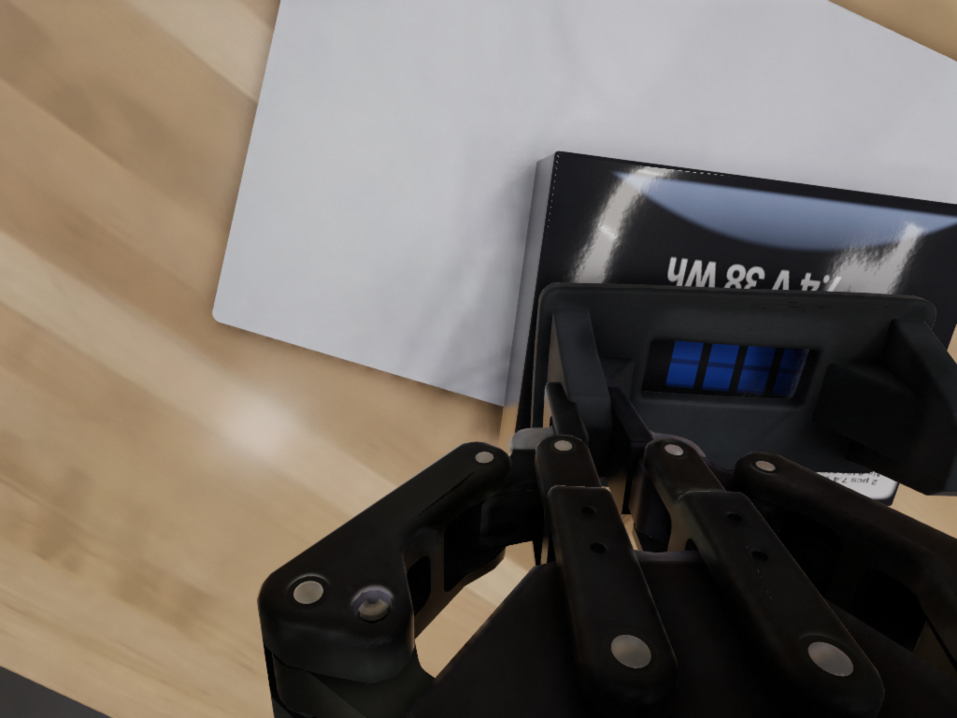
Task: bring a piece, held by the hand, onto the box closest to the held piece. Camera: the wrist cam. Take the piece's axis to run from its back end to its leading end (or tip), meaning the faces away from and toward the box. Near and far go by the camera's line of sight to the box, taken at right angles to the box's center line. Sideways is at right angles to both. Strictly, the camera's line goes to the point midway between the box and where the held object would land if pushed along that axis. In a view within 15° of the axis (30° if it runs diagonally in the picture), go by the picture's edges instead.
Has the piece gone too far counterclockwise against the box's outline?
Yes

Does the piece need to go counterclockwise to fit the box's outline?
No

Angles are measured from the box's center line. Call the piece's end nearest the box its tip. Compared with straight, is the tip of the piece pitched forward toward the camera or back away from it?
The tip is pitched back away from the camera.

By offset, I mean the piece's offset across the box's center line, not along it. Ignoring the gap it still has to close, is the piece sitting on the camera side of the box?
Yes

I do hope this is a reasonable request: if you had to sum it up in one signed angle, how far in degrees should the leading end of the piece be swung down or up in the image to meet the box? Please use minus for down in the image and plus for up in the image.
-8°

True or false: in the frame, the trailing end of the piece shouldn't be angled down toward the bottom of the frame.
True

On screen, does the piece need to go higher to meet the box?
Yes

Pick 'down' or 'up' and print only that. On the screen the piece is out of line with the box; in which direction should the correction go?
up
